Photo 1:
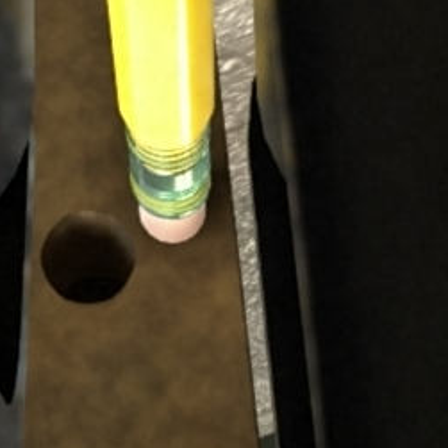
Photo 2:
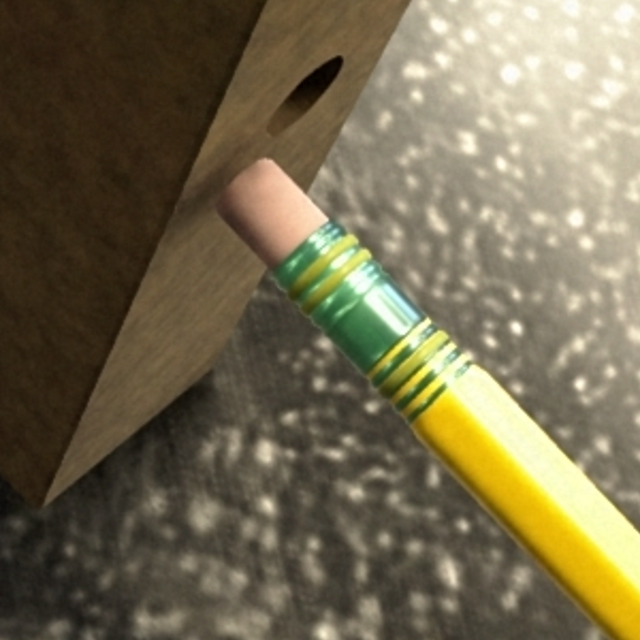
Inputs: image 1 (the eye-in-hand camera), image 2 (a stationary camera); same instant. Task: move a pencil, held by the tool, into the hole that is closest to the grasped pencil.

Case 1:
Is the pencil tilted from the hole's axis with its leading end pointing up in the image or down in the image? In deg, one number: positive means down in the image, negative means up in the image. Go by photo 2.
-2

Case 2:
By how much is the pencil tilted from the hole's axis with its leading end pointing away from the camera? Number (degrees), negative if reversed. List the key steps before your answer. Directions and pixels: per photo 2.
If it were straight, the pencil would be seen about 77° from end-on
It's seen about 81° from end-on
Its back end leans 81 - 77 = 4° away from the camera, so its leading end points towards the camera
Answer: -4

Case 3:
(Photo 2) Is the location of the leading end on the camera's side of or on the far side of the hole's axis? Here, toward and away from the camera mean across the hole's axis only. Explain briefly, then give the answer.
Photo 2: leading end at (238, 180), hole at (304, 96)
Photo 1: leading end at (172, 213), hole at (88, 256)
Let g be the gap along the axis, d the offset away from photo 2's camera, and s the offset downward in photo 2
s ≈ 8.6 mm
In photo 2 it looks 0.9 mm out along the axis: 0.97 g + 0.23 d - 0.01 s = 0.9
In photo 1 it looks 2.5 mm out along the axis: 0.27 g + 0.84 d + 0.47 s = 2.5
Solving: g = 1.6 mm, d = -2.3 mm
Answer: camera's side

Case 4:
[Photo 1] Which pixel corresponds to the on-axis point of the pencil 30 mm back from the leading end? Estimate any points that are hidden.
(165, 79)

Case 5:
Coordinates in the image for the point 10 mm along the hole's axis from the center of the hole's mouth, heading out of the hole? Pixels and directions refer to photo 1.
(83, 227)

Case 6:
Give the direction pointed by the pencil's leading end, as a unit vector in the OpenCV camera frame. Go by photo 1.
[0.03, 0.52, 0.85]

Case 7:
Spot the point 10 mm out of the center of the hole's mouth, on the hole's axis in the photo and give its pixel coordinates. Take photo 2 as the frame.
(391, 180)

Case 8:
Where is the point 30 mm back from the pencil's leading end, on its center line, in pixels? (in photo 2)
(494, 450)

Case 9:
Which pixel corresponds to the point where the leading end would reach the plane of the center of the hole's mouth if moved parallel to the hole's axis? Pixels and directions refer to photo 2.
(225, 167)

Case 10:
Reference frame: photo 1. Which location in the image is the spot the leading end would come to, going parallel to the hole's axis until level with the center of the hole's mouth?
(172, 218)
